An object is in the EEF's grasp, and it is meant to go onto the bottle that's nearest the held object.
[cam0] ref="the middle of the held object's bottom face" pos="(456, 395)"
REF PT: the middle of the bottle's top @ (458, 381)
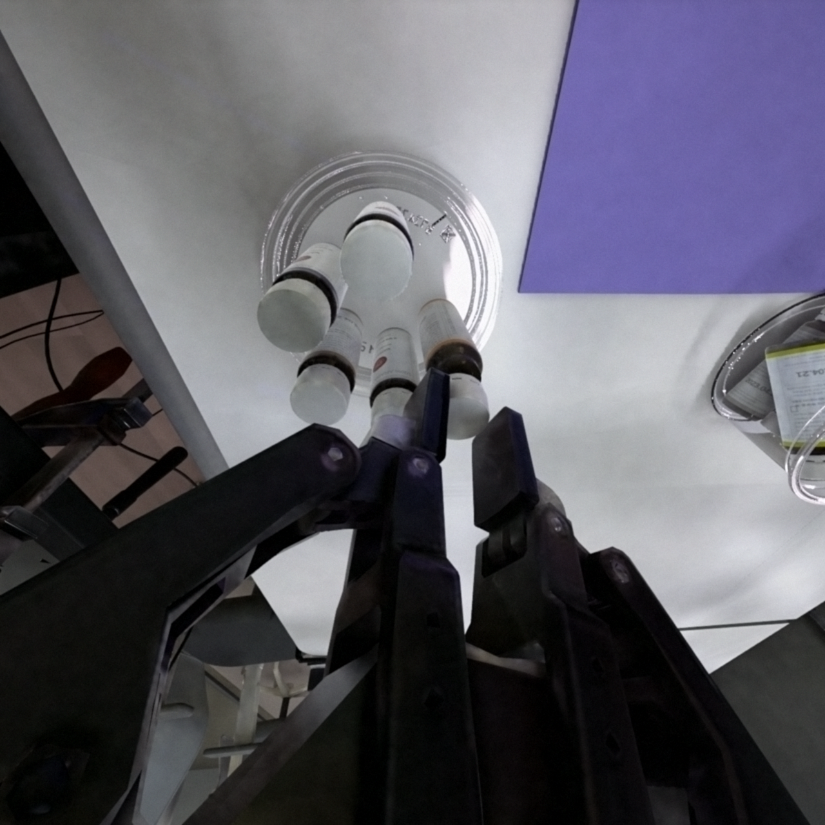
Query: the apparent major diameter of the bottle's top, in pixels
47 px
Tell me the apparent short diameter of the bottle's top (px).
38 px
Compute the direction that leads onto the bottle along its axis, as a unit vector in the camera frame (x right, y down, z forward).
[-0.06, -0.59, 0.80]
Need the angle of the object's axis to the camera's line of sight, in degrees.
40 degrees
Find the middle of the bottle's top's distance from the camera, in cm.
13.0 cm
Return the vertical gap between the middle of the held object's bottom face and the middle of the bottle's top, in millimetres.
9 mm
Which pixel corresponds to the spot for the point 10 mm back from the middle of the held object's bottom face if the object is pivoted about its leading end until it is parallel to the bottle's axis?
(461, 410)
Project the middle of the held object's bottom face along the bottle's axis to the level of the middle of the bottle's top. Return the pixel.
(453, 383)
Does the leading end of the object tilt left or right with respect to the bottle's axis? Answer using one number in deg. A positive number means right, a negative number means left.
8
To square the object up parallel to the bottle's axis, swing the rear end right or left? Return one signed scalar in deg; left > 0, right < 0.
-8
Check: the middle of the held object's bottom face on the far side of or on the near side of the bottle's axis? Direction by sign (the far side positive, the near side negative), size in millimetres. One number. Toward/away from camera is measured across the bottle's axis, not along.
0
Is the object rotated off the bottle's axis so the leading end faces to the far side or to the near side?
Near side
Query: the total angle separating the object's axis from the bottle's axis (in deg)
9 degrees
